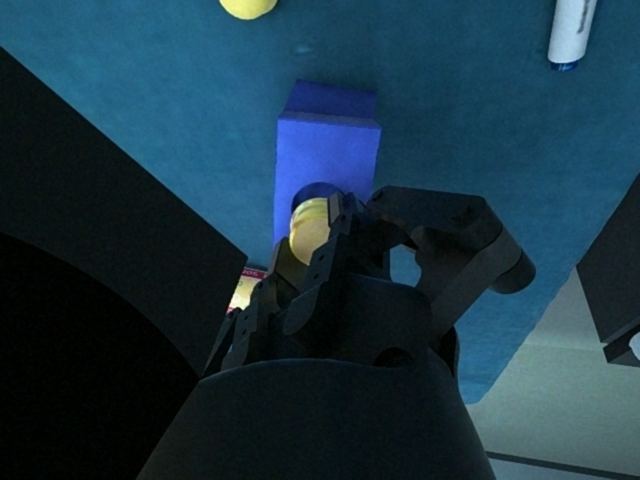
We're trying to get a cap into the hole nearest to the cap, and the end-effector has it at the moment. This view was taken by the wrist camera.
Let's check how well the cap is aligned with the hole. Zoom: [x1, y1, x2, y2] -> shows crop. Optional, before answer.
[250, 140, 370, 260]
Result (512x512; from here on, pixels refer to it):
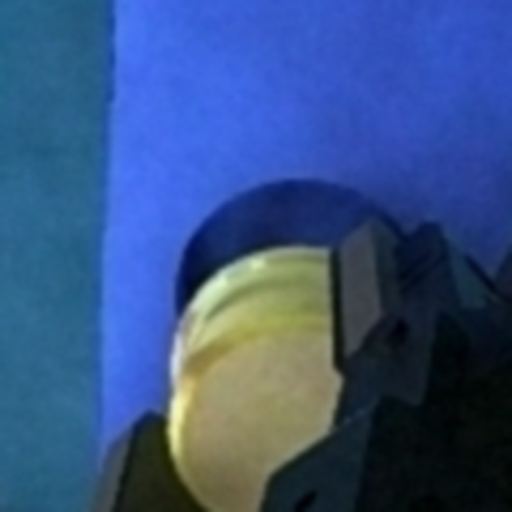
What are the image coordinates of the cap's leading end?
(297, 362)
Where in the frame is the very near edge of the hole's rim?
(298, 177)
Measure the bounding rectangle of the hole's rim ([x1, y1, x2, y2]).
[175, 179, 421, 407]
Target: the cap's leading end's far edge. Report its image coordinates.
(297, 472)
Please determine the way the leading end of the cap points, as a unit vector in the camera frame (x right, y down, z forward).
[0.01, -0.45, 0.89]
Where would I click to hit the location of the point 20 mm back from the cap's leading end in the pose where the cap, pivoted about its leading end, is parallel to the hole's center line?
(297, 429)
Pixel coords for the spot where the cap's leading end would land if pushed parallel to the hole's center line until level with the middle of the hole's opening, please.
(297, 322)
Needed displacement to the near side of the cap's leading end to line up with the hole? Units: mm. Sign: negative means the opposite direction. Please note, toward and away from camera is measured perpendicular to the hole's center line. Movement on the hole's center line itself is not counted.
3.7
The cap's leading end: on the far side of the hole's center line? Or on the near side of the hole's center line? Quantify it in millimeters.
Far side, 3.7 mm
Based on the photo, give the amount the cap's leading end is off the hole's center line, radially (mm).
3.7 mm
